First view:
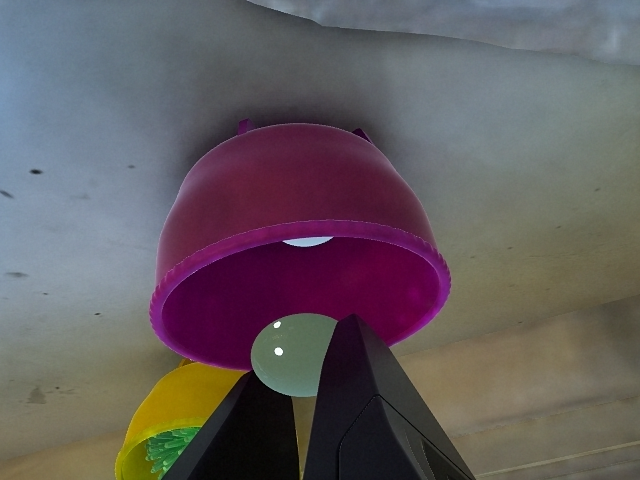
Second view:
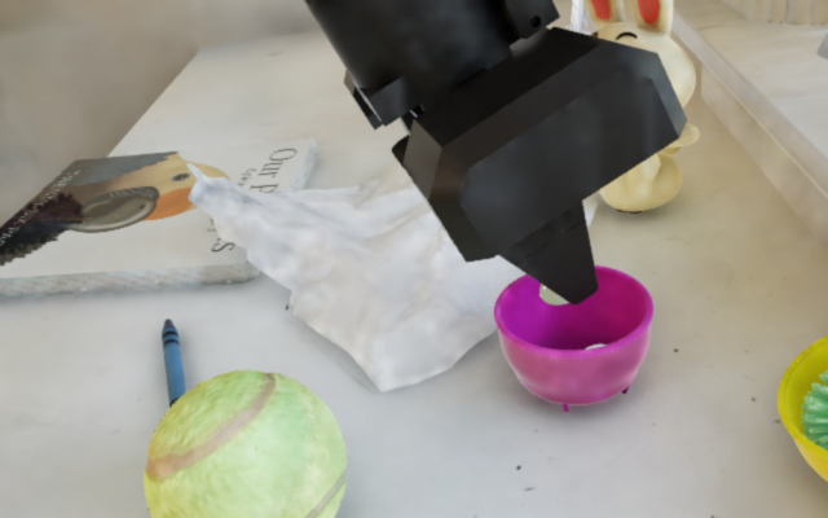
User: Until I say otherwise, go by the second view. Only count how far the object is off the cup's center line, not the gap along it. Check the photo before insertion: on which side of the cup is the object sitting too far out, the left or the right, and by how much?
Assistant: The left, 0.8 mm
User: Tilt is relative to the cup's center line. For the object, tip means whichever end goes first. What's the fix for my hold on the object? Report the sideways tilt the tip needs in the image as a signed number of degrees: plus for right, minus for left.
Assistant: -19°
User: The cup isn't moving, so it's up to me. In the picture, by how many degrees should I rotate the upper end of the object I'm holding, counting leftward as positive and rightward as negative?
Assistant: -19°
